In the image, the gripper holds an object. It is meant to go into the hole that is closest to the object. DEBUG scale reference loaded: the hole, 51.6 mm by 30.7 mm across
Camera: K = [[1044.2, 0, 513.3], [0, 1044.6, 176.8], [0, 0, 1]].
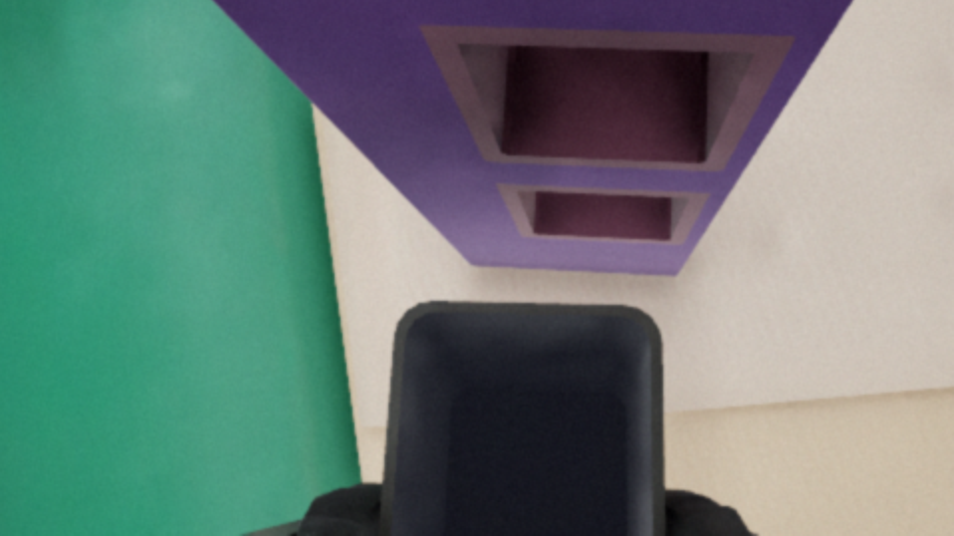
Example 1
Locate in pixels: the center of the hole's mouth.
[603, 114]
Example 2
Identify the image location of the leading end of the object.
[534, 350]
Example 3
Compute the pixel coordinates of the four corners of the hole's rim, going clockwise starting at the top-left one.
[456, 43], [755, 52], [705, 163], [501, 155]
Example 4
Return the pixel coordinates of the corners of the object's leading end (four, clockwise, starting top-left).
[404, 299], [653, 305], [627, 386], [451, 381]
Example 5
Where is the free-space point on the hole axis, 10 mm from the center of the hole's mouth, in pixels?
[599, 191]
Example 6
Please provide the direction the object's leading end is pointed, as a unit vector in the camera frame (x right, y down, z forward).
[0.03, -0.93, 0.36]
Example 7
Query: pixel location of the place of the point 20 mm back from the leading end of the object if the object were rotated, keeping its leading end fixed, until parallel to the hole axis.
[525, 511]
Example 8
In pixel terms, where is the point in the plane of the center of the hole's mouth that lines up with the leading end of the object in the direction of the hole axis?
[547, 127]
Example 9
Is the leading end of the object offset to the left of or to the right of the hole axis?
left
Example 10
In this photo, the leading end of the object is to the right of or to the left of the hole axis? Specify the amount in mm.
left, 7.2 mm
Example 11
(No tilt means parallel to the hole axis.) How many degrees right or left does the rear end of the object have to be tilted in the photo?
1.8° left.
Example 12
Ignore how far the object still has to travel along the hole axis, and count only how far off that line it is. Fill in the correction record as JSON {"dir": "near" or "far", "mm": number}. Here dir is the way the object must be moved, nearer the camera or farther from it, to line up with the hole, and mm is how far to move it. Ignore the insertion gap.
{"dir": "near", "mm": 8.1}
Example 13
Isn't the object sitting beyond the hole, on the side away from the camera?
Yes
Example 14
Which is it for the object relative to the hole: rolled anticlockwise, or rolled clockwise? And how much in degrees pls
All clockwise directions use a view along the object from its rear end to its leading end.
clockwise, 1.4 degrees
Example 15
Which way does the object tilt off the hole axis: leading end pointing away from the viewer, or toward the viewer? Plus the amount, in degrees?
away, 9.5 degrees
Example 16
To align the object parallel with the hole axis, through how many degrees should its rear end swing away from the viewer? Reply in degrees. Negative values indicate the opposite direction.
9.5
